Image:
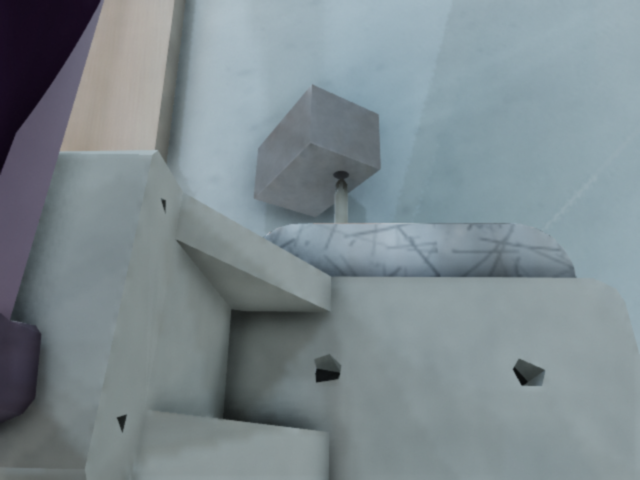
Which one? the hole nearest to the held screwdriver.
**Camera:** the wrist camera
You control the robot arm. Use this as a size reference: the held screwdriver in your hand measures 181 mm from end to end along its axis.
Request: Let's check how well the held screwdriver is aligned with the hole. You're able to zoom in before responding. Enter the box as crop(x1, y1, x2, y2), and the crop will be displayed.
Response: crop(280, 160, 380, 260)
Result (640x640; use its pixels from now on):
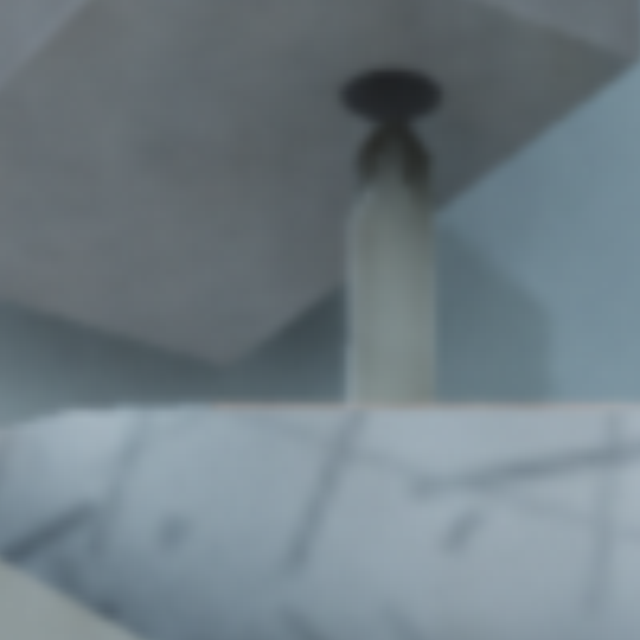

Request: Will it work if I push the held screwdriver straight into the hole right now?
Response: Yes. It's lined up and straight, so push it straight in.

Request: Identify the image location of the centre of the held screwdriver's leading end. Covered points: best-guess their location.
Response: x=393, y=122

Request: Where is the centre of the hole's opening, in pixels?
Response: x=391, y=96

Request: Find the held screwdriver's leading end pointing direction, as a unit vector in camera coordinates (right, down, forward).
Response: [0.03, -0.90, 0.44]

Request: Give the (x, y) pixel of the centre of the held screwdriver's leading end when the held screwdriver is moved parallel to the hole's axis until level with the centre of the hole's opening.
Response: x=393, y=93

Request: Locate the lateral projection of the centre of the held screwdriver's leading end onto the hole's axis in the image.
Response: x=391, y=125
